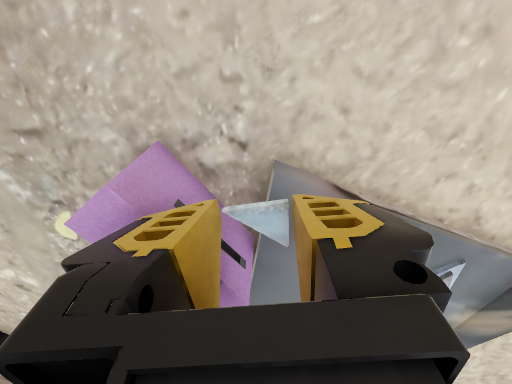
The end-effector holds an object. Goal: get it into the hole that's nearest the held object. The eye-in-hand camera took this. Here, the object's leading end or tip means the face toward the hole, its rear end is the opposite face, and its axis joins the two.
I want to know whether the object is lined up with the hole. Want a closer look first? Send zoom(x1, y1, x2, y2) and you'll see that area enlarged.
zoom(130, 164, 350, 384)
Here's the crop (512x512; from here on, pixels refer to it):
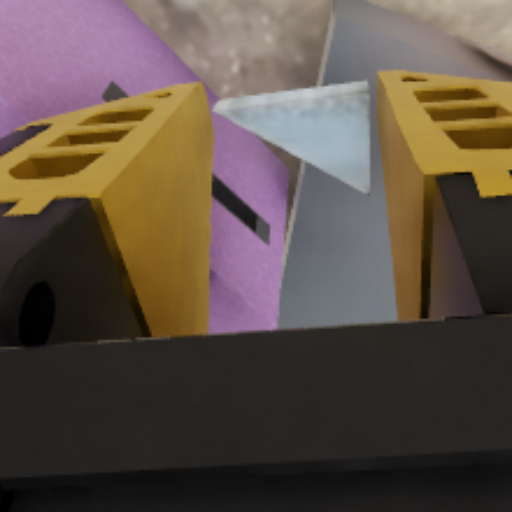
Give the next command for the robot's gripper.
Swing the object's rear end 9 deg down in the image and 10 deg away from the camera, pivoting on its leading end. Turn it 7 deg clockwise, as seen from its rear end. Shift the object 9.0 mm up in the image. Then slide it straight in.
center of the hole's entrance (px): (194, 168)
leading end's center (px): (295, 150)
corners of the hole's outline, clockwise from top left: (127, 96), (258, 216), (255, 233), (119, 111)
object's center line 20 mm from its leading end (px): (355, 97)
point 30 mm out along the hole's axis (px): (292, 105)
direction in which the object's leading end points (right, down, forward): [-0.61, 0.63, 0.48]
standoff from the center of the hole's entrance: 24.7 mm
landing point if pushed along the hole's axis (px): (214, 199)
